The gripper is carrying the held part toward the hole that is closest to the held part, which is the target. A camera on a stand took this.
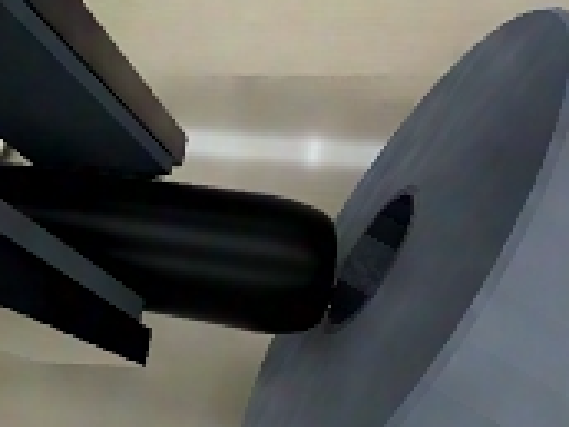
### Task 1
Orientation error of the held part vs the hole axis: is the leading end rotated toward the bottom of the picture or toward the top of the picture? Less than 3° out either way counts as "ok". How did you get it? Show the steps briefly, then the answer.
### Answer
Leading end at (329, 273)
30 mm back along its center line: (71, 233)
If it were straight, that would be at (97, 143)
The difference has a component of 93.1 px toward the bottom of the picture
At about 8.58 px/mm, that's 93.1 / 8.58 = 10.9 mm
Its back end leans asin(10.9 / 30) = 21° that way, so its leading end points toward the top of the picture
Final answer: up
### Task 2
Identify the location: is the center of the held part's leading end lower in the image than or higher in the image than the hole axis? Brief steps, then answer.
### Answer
Leading end at (329, 273), hole at (368, 259)
Gap along the axis ≈ 2.7 mm
Pushed straight in, it lands at (350, 285)
Its miss has a component of 31.0 px toward the bottom of the picture
Scale that way ≈ 9.05 px/mm
Offset = 31.0 / 9.05 = 3.4 mm
Final answer: lower
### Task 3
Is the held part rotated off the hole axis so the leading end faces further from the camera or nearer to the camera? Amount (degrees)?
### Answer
nearer, 4°
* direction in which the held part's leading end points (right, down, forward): [0.98, 0.15, -0.14]
